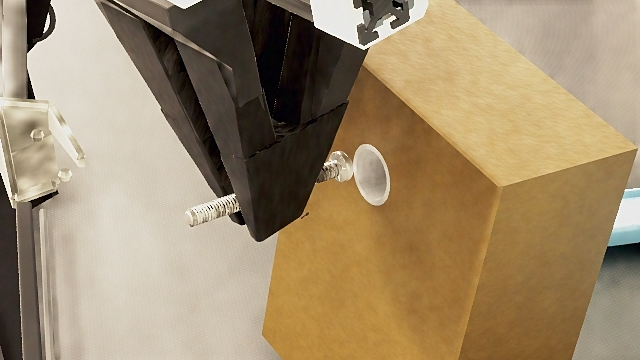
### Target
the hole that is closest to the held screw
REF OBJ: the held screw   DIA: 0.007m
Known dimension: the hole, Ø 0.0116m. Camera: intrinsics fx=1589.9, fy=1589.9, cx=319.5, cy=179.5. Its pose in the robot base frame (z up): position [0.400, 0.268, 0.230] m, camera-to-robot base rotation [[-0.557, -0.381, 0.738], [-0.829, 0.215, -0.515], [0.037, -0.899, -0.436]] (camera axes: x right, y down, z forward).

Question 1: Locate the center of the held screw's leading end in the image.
(347, 164)
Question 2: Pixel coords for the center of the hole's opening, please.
(371, 174)
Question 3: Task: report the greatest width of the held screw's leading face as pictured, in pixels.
31
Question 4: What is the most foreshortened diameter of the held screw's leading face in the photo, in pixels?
17
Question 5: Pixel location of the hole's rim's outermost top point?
(364, 149)
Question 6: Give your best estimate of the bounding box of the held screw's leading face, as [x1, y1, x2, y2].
[337, 149, 357, 178]
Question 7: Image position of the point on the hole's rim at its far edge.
(357, 178)
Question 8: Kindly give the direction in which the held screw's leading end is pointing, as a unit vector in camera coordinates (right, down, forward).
[0.79, -0.27, 0.54]
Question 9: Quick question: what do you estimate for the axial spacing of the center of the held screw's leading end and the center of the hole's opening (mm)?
2.6
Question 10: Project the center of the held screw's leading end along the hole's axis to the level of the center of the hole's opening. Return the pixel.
(356, 161)
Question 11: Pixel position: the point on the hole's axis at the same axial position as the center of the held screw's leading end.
(361, 177)
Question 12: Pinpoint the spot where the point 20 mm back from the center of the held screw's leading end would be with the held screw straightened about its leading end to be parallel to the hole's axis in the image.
(271, 183)
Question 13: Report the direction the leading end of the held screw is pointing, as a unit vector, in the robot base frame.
[0.06, -1.00, 0.04]
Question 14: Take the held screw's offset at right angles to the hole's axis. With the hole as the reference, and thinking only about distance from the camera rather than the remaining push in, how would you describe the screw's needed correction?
Closer to the camera
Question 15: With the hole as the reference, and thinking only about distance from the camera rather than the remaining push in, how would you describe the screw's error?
Further from the camera than the target
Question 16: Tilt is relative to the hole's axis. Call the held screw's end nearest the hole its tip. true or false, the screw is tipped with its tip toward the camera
false
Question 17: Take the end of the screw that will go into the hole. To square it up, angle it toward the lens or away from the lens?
Toward the lens
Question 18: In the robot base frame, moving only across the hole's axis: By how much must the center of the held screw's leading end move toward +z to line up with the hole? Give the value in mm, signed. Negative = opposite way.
-0.9
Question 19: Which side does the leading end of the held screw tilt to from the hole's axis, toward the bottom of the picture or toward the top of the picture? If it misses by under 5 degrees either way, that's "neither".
neither
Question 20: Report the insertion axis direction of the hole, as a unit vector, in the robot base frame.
[0.00, -1.00, 0.00]
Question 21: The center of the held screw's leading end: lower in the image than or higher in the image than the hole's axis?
Higher
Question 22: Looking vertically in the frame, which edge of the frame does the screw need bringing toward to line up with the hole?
The bottom edge
